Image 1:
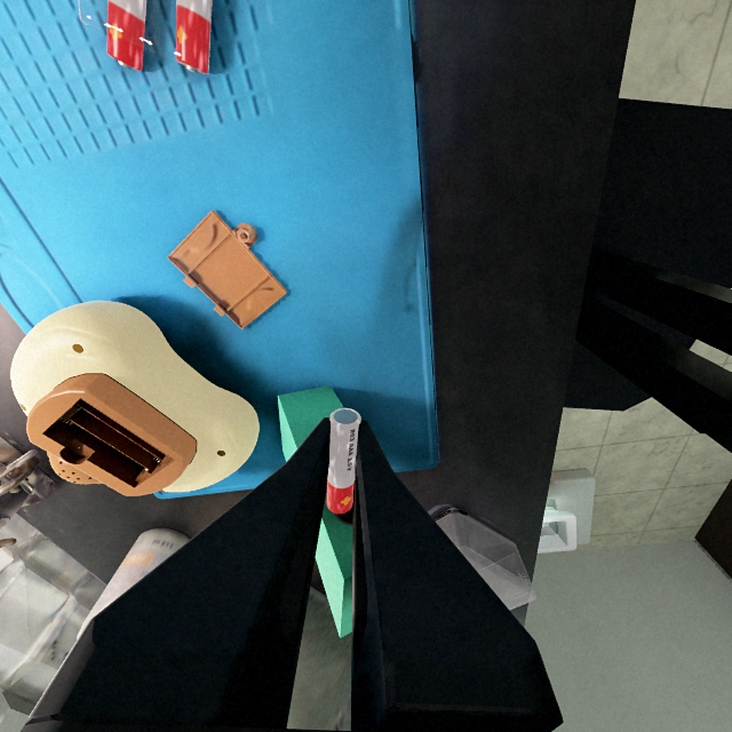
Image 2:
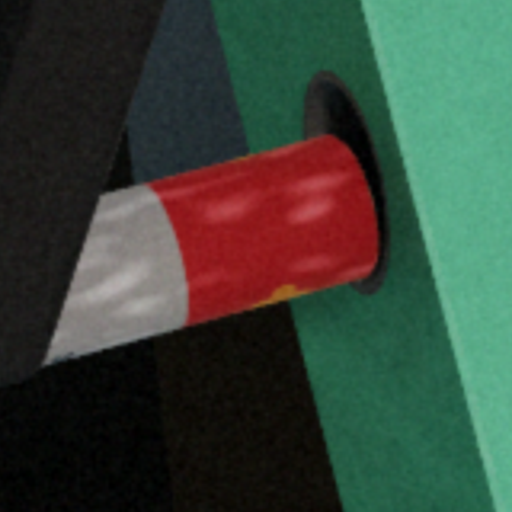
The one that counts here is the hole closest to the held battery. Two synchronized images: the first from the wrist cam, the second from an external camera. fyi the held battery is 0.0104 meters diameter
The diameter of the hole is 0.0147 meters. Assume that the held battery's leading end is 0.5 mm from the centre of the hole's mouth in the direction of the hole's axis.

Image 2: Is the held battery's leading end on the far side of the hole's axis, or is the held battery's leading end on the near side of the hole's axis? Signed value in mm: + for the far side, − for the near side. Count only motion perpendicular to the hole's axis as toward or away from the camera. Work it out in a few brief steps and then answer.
Image 2: leading end at (366, 200), hole at (345, 183)
Image 1: leading end at (339, 505), hole at (353, 506)
Let g be the gap along the axis, d the offset away from image 2's camera, and s the offset downward in image 2
s ≈ 1.5 mm
In image 2 it looks -1.2 mm out along the axis: 0.95 g + 0.32 d = -1.2
In image 1 it looks -5.4 mm across the axis (right is positive): 0.94 d - 0.33 s = -5.4
Solving: g = 0.5 mm, d = -5.2 mm
Answer: -5.2

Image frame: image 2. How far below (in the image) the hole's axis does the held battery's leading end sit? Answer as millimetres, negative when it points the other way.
1.5

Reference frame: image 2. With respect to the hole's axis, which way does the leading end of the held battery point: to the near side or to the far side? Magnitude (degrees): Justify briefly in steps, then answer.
Leading end at (366, 200)
20 mm back along its center line: (100, 272)
If it were straight, that would be at (100, 258)
The difference has a component of 2.5 px to the far side
At about 4.07 px/mm, that's 2.5 / 4.07 = 0.6 mm
Its back end leans asin(0.6 / 20) = 2° that way, so its leading end points to the near side
Answer: 2 degrees to the near side

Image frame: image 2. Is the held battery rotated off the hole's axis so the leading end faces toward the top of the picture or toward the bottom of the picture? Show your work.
Leading end at (366, 200)
20 mm back along its center line: (100, 272)
If it were straight, that would be at (100, 258)
The difference has a component of 13.7 px toward the bottom of the picture
At about 14.38 px/mm, that's 13.7 / 14.38 = 1.0 mm
Its back end leans asin(1.0 / 20) = 3° that way, so its leading end points toward the top of the picture
Answer: up

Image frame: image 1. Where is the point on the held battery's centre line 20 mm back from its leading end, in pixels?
(342, 468)

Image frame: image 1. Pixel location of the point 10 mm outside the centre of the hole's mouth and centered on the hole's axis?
(354, 490)

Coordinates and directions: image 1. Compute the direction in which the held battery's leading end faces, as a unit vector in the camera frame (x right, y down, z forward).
[-0.09, 0.88, 0.46]

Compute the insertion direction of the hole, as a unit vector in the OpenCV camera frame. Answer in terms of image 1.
[-0.07, 0.86, 0.51]

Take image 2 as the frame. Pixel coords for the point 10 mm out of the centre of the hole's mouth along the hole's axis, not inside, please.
(214, 211)

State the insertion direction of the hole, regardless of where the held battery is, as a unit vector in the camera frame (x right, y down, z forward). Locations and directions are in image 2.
[0.94, -0.20, 0.26]

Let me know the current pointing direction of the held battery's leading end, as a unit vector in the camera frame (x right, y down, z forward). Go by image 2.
[0.94, -0.25, 0.23]

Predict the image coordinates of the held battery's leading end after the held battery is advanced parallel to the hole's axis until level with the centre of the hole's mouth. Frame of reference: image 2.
(373, 199)

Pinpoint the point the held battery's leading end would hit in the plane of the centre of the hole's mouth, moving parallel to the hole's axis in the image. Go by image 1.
(339, 505)
